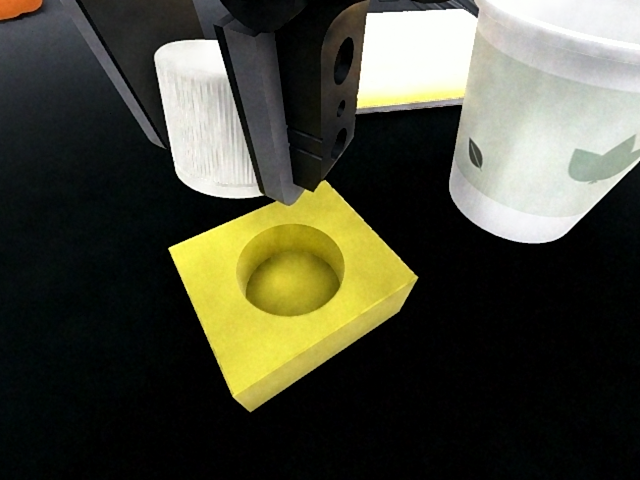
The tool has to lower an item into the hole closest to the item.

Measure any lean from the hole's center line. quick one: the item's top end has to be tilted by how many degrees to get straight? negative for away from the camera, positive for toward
+9°

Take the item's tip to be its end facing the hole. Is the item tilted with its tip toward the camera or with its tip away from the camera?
It's tilted 9° with its tip toward the camera.

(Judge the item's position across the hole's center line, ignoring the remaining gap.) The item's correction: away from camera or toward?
Toward the camera.

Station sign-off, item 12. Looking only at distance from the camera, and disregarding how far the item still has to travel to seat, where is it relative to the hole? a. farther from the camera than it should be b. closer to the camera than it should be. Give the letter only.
a

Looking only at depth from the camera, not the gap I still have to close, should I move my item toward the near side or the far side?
Toward the near side.

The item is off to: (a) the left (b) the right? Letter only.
a

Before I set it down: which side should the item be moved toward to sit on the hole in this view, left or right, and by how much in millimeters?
Right, 9.5 millimeters

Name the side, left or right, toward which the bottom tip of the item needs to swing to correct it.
right

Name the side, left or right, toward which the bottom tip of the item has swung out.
left
